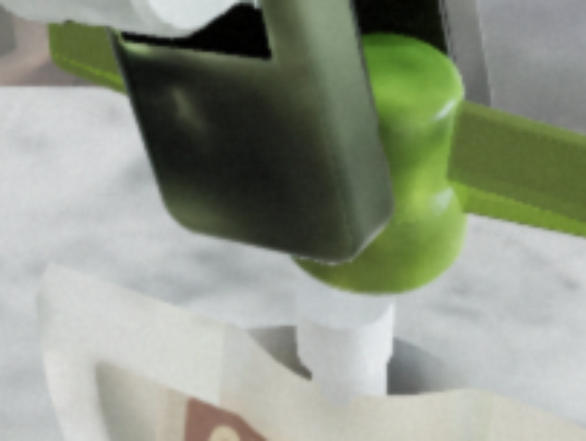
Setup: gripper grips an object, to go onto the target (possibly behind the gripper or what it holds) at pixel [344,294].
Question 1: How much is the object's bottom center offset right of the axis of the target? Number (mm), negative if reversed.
2
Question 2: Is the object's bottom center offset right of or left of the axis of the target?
Right
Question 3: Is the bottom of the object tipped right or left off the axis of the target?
Left
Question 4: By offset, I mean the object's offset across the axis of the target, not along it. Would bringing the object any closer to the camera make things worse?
Yes
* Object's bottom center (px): x=368, y=241
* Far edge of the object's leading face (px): x=368, y=181
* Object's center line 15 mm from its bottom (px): x=382, y=122
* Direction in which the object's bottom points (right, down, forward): [-0.09, 0.70, 0.71]
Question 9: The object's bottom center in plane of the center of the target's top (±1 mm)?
No
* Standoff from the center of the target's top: 8 mm
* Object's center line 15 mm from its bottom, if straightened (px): x=369, y=115
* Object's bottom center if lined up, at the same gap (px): x=344, y=235
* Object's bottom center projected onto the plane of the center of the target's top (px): x=368, y=300
